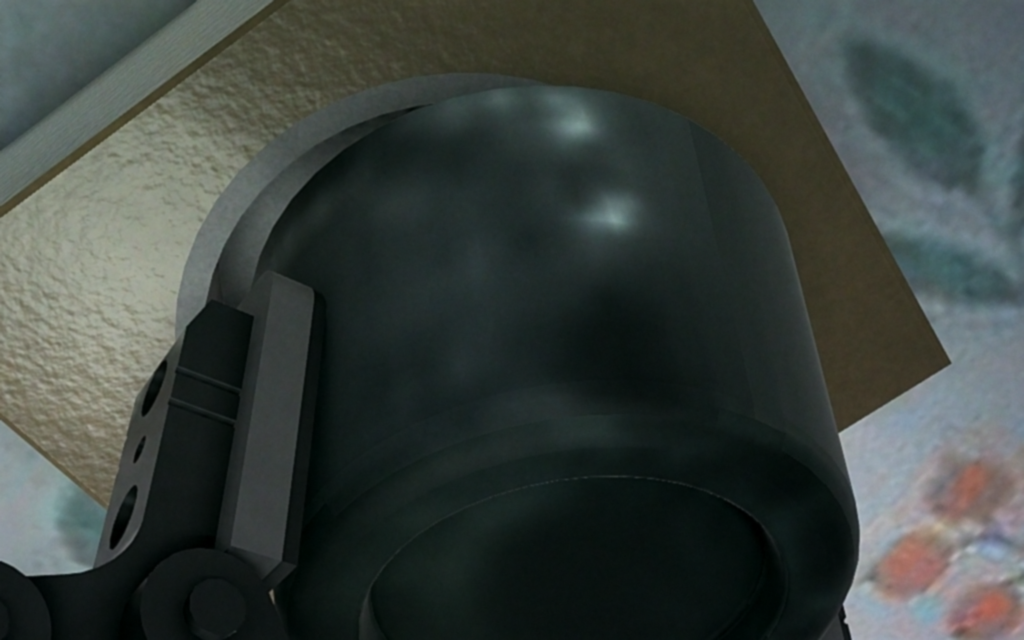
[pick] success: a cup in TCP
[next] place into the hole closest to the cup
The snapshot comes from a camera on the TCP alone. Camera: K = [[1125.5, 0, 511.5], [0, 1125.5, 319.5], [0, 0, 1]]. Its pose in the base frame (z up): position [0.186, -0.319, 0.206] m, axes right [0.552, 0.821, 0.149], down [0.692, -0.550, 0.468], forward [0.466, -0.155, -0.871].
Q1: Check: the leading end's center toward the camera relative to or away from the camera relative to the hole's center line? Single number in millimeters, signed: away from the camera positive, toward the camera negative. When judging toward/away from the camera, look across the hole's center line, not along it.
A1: -8
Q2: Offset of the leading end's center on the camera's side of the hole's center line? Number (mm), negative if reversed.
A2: 8
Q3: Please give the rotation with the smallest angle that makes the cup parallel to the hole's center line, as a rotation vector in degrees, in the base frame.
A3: [-9, -9, 0]
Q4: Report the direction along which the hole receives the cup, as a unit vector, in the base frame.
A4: [0.00, 0.00, -1.00]
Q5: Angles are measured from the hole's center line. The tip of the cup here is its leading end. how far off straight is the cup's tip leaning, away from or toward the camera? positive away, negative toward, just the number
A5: -12°
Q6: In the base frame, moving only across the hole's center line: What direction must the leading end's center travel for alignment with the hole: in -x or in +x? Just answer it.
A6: +x
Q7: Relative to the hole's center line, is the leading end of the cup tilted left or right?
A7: Right
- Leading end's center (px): (525, 325)
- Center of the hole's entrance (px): (461, 344)
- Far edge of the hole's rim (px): (516, 531)
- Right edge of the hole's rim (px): (700, 277)
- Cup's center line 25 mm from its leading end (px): (547, 453)
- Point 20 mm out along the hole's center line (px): (476, 413)
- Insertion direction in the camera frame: [-0.15, -0.47, 0.87]
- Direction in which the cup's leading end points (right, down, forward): [-0.10, -0.65, 0.75]
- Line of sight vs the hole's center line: 30 degrees
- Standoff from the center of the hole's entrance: 13 mm
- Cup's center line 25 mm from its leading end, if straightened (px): (557, 420)
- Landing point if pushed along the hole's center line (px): (511, 284)
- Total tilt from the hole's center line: 13 degrees
